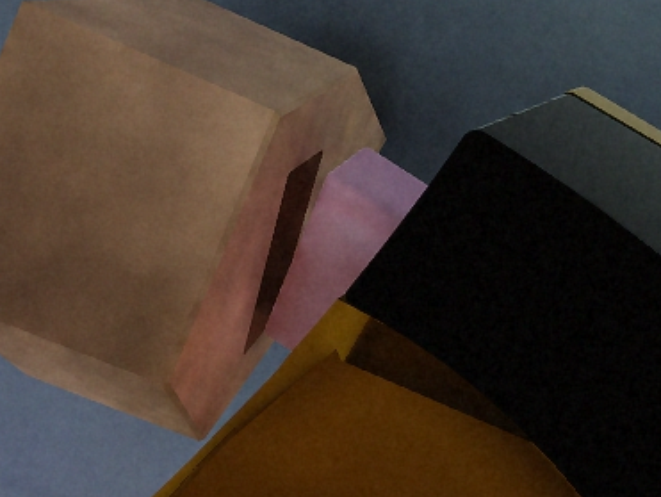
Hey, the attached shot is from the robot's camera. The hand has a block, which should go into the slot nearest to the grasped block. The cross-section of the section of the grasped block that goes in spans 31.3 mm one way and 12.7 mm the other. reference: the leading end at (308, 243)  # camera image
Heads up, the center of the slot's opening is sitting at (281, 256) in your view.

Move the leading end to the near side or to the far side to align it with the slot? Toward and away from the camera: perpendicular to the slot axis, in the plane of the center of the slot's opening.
Far side
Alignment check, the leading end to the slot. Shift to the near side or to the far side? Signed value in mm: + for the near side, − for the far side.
-5.7
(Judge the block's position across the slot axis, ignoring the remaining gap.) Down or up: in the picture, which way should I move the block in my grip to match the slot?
down
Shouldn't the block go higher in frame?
No
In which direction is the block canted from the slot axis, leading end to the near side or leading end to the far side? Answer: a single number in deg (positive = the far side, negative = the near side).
1.7
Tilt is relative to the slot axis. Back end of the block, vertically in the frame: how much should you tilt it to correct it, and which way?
9.8°, up
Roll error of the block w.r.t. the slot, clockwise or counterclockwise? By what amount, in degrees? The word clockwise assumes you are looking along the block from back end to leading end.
Counterclockwise, 7.3°
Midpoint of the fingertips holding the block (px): (484, 350)
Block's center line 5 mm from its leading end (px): (338, 263)
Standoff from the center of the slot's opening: 3.9 mm
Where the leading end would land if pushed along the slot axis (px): (281, 232)
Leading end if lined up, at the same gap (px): (306, 266)
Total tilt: 10.0°
